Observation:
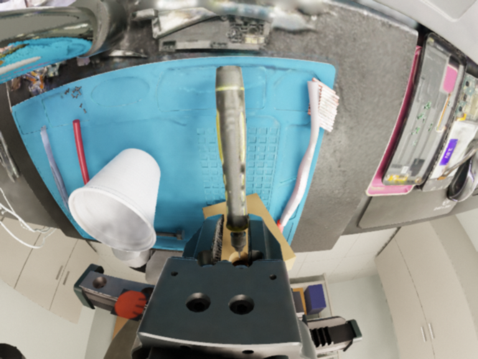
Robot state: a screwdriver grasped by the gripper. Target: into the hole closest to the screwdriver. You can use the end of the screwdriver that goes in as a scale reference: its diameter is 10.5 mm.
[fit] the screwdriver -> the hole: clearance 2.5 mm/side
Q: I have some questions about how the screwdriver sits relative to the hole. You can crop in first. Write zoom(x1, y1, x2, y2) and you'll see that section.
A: zoom(190, 210, 290, 310)
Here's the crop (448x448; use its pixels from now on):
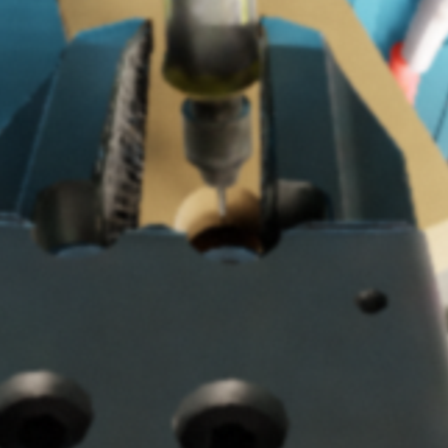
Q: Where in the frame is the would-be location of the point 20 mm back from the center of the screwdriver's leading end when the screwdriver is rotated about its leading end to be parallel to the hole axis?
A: (219, 149)
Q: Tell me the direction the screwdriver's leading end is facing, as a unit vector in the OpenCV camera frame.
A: [0.05, 0.95, 0.31]
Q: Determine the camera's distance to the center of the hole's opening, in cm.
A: 15.4 cm
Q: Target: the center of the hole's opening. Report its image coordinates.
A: (222, 224)
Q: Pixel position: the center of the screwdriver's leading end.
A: (222, 214)
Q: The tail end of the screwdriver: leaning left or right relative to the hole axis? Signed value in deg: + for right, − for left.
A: -1
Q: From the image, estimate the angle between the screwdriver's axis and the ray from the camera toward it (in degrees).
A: 50
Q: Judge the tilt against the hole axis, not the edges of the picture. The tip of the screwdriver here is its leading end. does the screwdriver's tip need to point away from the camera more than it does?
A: yes
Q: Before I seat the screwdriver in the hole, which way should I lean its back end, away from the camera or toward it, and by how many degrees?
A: Toward the camera, by 22 degrees.
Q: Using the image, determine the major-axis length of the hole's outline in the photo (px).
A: 95
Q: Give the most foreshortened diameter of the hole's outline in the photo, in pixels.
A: 82
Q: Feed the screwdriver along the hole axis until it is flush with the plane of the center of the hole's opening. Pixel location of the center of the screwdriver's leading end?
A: (223, 225)
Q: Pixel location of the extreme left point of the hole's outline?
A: (174, 226)
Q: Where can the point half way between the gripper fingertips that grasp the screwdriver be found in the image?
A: (215, 30)
